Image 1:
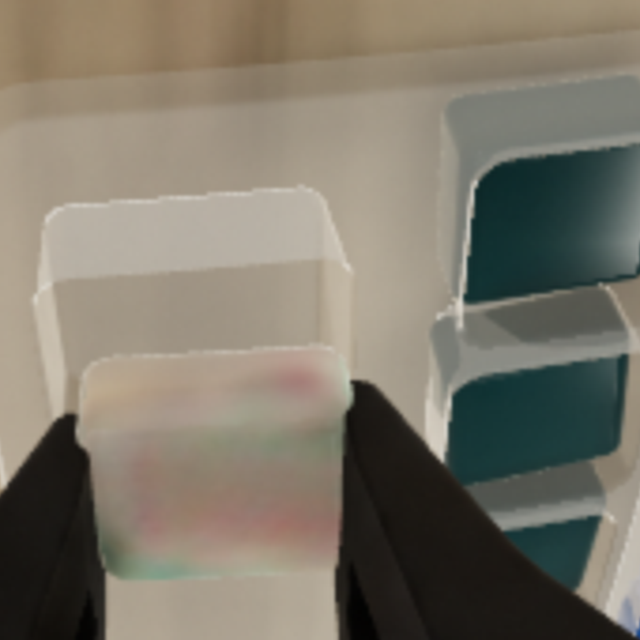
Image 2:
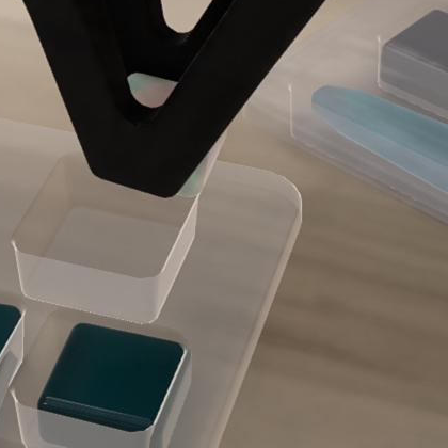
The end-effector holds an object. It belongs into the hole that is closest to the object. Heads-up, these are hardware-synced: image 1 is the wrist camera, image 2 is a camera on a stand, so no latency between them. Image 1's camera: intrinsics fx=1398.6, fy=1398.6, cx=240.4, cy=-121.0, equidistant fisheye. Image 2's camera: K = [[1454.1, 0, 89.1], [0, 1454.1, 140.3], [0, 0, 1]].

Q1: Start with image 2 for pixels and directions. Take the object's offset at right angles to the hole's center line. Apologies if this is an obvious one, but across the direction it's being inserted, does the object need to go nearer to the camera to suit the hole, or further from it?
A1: further
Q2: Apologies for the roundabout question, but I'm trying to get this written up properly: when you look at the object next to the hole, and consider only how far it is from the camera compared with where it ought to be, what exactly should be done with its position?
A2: Move it farther from the camera
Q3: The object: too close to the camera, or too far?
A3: Too close
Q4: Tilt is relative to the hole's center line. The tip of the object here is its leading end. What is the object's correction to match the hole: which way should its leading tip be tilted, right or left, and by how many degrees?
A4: Right, 7 degrees
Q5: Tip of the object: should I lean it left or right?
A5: Right.
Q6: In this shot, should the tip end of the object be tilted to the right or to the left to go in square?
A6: It should be tilted to the right.
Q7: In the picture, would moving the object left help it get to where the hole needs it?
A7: Yes
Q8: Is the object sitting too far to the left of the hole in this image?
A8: No
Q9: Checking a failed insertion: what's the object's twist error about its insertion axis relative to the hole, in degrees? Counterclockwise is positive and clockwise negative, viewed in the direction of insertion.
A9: 2°
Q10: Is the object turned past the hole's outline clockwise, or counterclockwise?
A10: counterclockwise
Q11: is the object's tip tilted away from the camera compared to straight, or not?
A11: no
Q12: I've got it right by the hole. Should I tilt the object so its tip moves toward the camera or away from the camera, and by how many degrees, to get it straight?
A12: Tip away from the camera, 2°
